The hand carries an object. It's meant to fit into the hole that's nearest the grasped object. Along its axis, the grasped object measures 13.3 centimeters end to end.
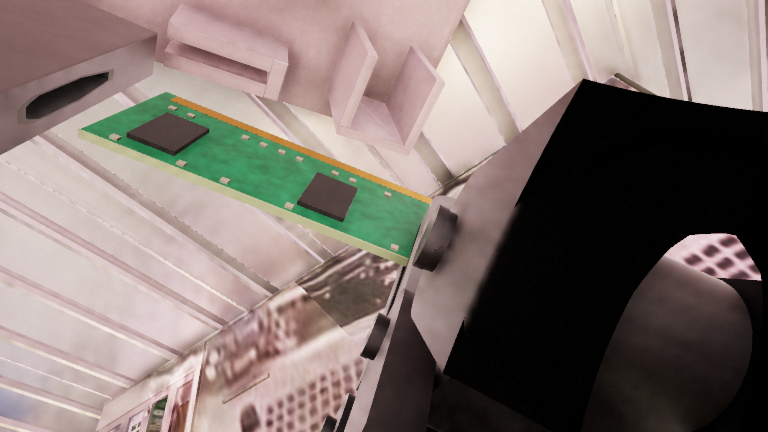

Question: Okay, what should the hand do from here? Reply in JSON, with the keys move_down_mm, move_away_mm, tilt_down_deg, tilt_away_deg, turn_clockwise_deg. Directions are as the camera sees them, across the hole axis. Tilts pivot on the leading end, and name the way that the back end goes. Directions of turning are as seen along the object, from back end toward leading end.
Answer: {"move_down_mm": 0.5, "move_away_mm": 15.3, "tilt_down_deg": 0, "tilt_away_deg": 7, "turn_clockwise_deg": 0}
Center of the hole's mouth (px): [72, 92]
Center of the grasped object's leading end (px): [127, 111]
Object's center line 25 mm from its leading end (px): [248, 159]
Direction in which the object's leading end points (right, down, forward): [-0.93, -0.37, -0.05]
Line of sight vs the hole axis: 62.3°
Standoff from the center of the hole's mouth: 18.2 mm
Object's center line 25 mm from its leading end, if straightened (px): [252, 160]
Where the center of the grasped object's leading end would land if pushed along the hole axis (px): [28, 72]
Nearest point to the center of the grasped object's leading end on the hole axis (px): [154, 124]
